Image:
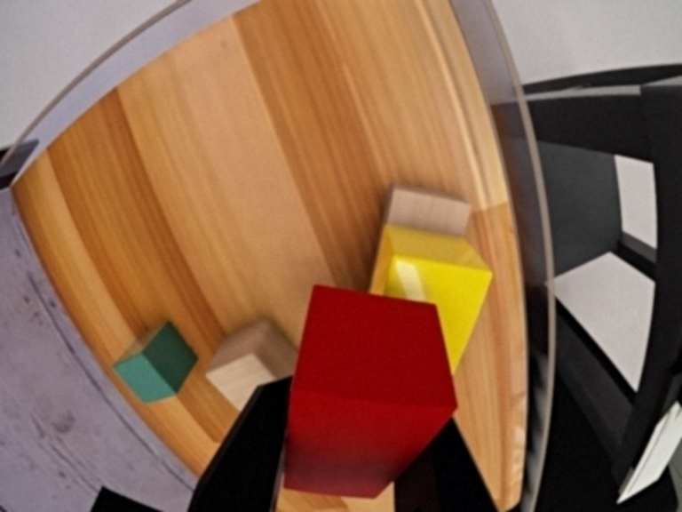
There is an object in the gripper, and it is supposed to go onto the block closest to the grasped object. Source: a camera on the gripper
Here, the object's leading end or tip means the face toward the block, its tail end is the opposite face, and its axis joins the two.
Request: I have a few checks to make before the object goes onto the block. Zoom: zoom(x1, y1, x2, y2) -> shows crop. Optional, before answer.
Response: zoom(180, 112, 580, 512)
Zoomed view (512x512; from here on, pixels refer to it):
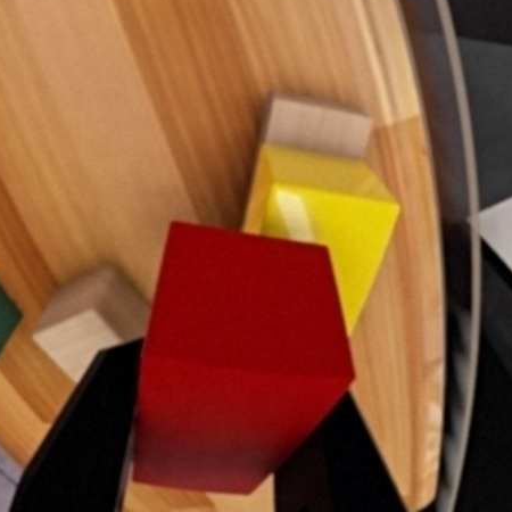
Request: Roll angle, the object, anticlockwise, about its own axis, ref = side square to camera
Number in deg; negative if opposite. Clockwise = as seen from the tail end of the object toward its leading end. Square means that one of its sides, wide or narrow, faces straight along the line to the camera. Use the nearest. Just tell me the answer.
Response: -9
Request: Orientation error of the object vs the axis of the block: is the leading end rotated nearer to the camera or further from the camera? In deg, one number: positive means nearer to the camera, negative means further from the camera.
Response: 11
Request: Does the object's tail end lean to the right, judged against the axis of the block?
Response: No
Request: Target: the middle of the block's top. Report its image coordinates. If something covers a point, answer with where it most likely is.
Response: [303, 311]
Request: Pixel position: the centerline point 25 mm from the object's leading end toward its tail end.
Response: [215, 435]
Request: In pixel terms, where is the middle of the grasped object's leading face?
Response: [220, 333]
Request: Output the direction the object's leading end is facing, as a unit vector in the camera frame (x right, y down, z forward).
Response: [0.07, -0.54, 0.84]
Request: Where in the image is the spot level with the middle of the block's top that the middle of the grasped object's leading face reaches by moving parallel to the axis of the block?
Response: [221, 312]
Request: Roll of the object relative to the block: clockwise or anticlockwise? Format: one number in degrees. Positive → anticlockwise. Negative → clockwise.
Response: -1
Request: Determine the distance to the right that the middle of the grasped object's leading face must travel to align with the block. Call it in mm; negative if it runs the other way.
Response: 19
